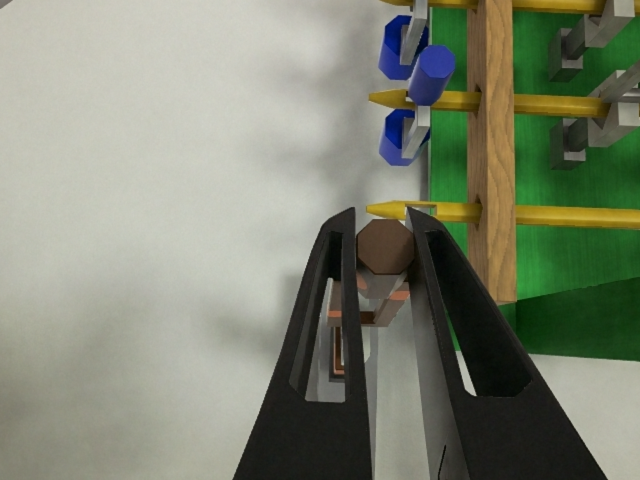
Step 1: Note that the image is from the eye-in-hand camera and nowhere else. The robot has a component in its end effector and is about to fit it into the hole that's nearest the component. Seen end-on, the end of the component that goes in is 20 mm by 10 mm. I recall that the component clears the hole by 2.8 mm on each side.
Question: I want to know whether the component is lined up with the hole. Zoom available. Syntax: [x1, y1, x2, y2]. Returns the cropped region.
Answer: [280, 300, 410, 430]
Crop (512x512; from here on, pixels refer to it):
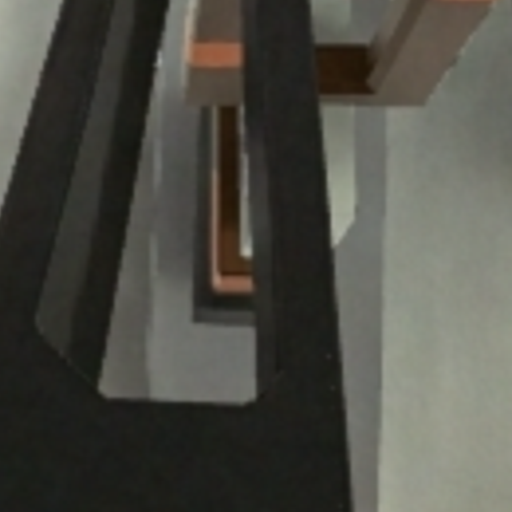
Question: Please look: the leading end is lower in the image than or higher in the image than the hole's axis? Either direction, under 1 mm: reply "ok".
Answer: Higher
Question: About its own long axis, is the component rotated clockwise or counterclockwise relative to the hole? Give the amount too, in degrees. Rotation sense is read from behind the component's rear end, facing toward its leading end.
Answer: Counterclockwise, 2°
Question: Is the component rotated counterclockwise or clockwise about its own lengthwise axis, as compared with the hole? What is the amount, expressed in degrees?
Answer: Counterclockwise, 2°
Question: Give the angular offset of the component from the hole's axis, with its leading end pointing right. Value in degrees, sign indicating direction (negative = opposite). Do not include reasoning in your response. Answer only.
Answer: -1
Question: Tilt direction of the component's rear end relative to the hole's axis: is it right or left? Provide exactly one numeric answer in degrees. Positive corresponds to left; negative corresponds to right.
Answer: -1
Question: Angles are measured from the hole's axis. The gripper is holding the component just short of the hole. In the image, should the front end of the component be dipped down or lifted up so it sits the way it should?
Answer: up
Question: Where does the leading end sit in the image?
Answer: x=258, y=197
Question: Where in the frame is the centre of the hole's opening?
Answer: x=265, y=209
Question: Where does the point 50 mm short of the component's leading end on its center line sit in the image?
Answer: x=295, y=104
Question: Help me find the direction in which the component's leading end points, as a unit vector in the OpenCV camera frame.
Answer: [-0.02, 0.34, 0.94]
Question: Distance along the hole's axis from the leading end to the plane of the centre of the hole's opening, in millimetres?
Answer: Can't tell exactly when looking along the axis: roughly 10 to 37 mm. A look from the side would settle it.
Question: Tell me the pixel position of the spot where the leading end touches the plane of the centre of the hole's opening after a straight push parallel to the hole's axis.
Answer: x=251, y=195
